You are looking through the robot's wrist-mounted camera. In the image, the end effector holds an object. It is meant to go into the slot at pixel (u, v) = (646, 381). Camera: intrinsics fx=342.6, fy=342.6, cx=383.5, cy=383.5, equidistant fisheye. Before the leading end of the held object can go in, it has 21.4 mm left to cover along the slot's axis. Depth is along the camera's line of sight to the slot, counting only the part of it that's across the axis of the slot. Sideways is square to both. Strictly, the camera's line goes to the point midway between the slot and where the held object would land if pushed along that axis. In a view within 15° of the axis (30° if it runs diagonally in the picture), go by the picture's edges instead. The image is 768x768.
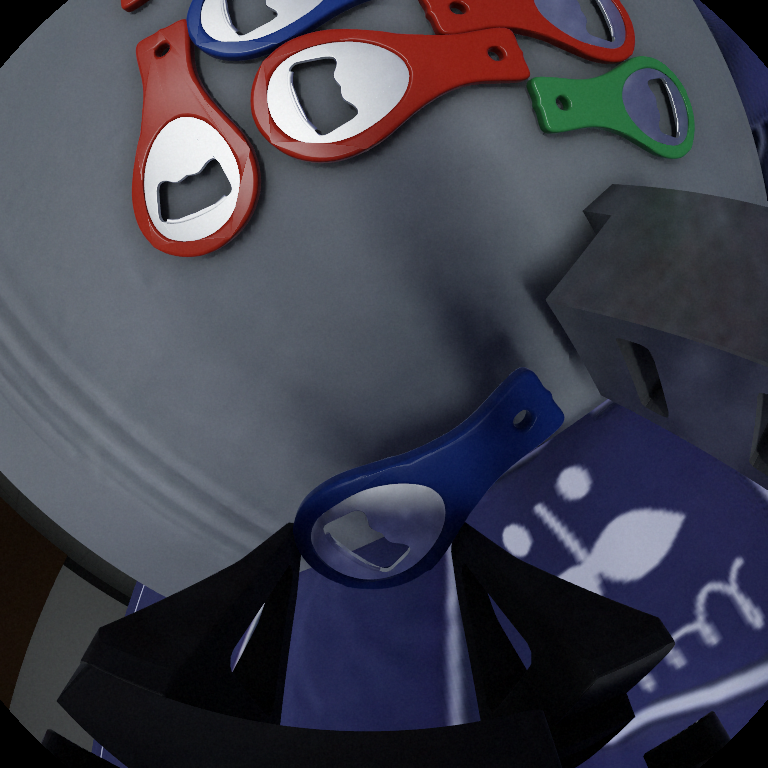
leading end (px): [548, 390]
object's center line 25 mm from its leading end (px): [484, 448]
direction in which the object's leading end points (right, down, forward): [0.72, -0.67, -0.17]
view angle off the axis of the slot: 65 degrees
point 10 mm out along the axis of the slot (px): [628, 407]
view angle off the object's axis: 80 degrees
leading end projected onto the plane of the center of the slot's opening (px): [590, 337]
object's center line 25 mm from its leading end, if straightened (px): [490, 455]
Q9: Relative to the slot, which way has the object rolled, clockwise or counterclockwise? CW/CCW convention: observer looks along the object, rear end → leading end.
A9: counterclockwise
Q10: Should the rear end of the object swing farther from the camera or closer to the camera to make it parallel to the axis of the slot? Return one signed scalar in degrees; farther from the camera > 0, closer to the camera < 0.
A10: -3
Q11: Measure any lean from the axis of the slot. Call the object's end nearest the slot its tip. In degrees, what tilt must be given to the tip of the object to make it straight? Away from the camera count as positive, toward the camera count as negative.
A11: +3°
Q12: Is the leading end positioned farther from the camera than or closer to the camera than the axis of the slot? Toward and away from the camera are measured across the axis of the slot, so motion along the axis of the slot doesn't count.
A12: farther
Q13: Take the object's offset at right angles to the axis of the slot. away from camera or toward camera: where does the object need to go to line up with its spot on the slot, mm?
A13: toward camera, 1 mm
